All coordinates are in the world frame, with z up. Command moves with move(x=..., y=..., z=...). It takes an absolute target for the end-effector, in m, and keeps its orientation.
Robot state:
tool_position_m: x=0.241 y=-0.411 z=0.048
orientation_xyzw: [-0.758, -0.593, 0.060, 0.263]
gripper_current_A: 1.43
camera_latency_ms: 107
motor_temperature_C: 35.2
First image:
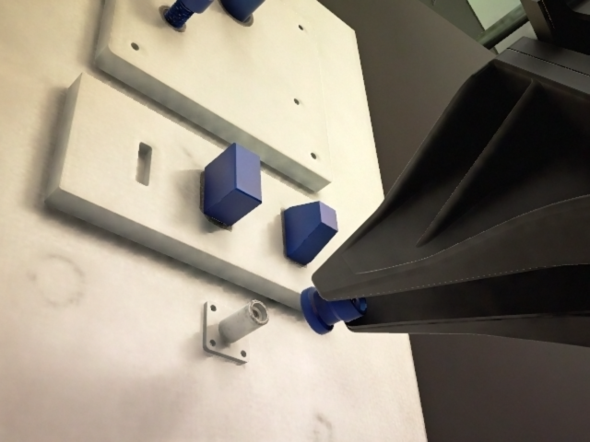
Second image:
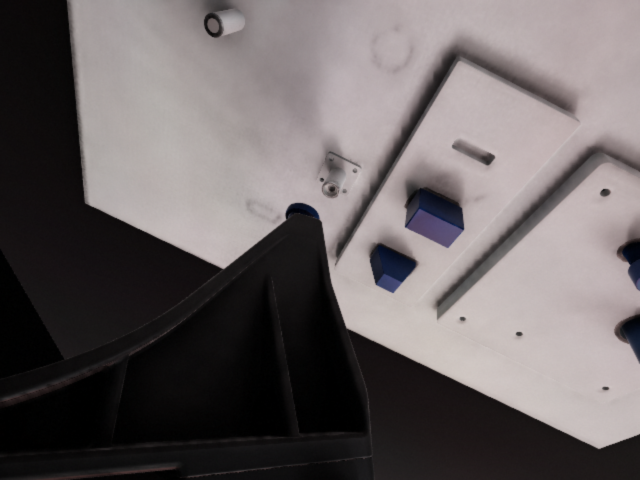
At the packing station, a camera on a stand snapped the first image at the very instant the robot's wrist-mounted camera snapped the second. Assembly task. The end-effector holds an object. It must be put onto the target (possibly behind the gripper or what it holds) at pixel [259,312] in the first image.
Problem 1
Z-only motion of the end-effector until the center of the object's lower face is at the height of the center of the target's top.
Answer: move(x=0.241, y=-0.411, z=0.031)
